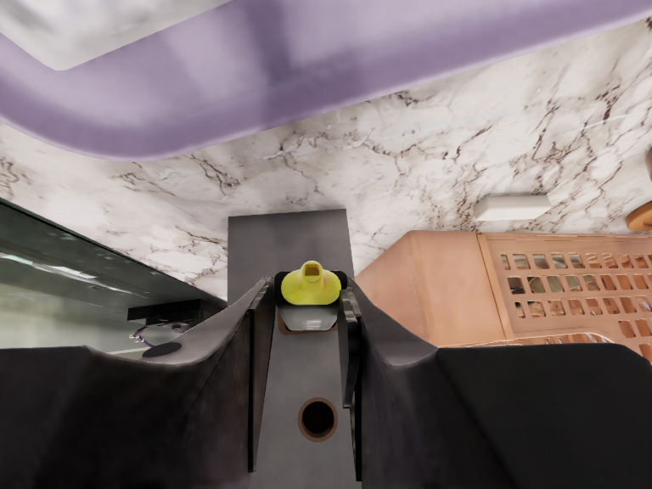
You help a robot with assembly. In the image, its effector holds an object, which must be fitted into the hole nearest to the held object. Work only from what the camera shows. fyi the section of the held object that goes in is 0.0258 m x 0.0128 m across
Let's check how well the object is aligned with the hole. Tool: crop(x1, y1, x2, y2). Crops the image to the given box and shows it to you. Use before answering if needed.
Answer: crop(270, 280, 370, 380)
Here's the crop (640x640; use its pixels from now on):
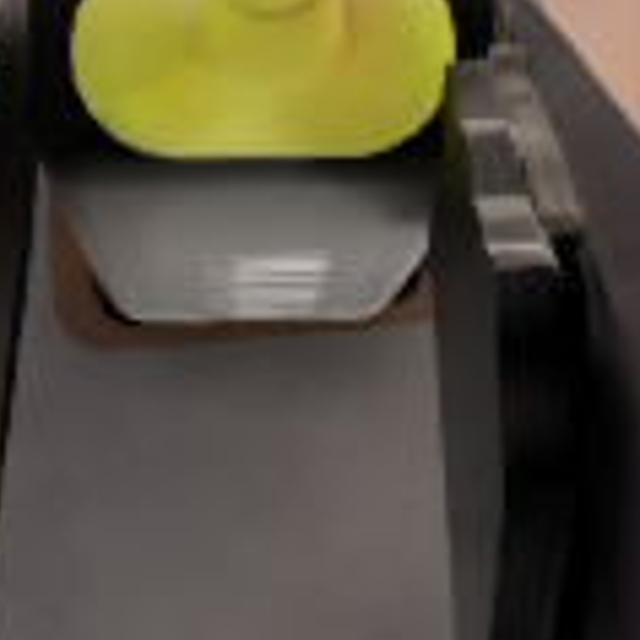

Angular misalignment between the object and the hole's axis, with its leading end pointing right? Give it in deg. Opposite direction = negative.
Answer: -1.4

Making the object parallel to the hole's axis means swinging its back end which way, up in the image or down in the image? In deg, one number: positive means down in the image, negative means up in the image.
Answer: 0.3

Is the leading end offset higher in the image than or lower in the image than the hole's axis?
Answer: Lower

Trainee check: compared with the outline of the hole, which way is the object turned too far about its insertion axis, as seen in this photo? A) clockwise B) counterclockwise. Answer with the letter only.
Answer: A

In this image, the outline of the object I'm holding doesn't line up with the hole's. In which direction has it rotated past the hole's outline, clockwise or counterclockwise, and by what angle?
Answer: Clockwise, 3.8°.

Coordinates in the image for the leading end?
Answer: [252, 253]

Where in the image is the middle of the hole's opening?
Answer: [256, 218]

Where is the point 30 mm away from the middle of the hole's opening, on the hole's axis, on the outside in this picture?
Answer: [250, 152]

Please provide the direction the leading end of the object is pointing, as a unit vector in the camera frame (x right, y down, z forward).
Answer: [-0.05, 0.37, 0.93]

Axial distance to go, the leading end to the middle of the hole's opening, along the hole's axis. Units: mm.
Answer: Hard to tell when looking along the axis: about 0 to 12 mm. A side view would settle it.

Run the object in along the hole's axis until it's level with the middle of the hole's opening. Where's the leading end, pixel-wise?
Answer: [252, 256]

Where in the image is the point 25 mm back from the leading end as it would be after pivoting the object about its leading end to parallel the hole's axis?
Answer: [247, 203]
